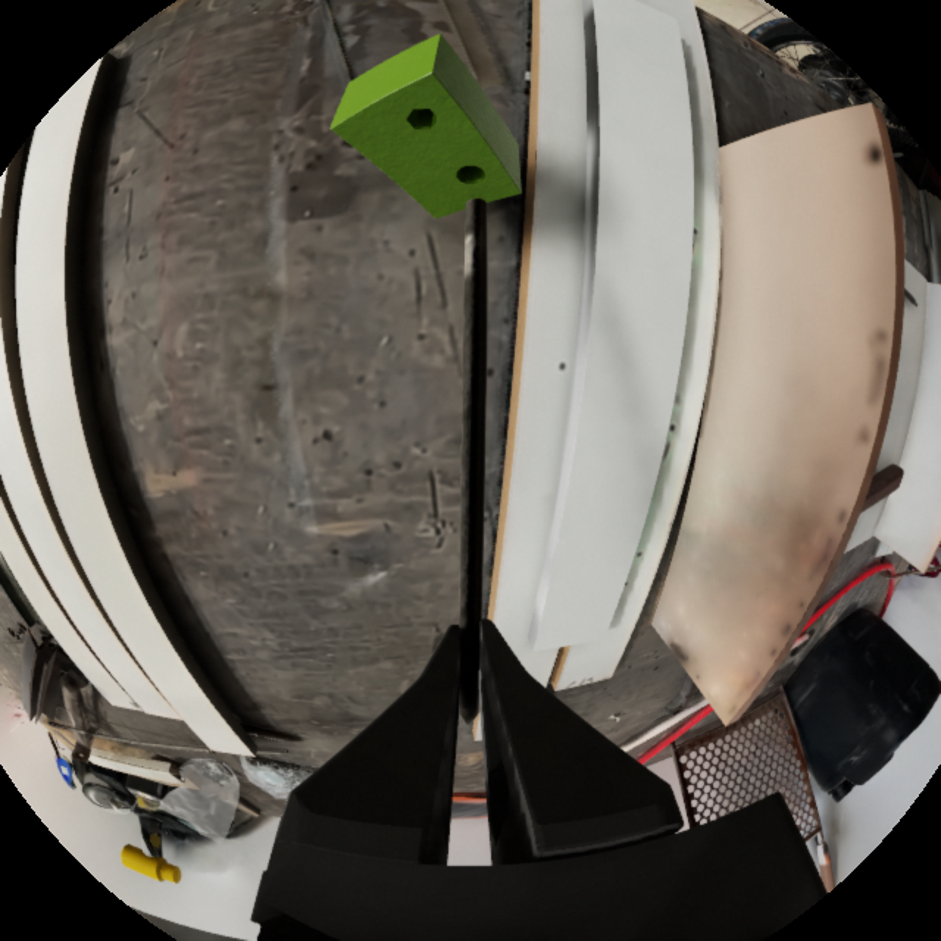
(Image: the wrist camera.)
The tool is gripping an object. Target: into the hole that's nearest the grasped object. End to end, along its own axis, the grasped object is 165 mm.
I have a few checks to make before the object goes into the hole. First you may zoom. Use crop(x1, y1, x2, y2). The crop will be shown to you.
crop(410, 100, 590, 280)
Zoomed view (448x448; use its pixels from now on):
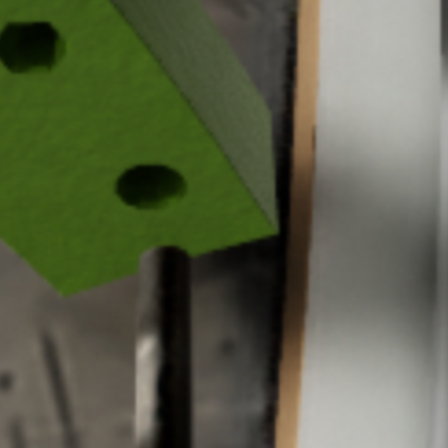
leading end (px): (165, 261)
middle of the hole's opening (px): (151, 187)
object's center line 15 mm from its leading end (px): (164, 350)
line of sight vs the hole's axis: 44 degrees
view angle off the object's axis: 51 degrees
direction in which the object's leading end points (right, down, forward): [0.01, -1.00, -0.01]
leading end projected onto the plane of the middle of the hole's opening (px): (168, 158)
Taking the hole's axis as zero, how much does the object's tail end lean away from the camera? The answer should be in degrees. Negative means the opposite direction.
2
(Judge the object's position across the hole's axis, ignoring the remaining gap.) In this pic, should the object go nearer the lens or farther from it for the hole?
Farther
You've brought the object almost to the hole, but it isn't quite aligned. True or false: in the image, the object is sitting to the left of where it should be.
False
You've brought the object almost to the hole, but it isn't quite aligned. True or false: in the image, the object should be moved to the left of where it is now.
True
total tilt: 2 degrees
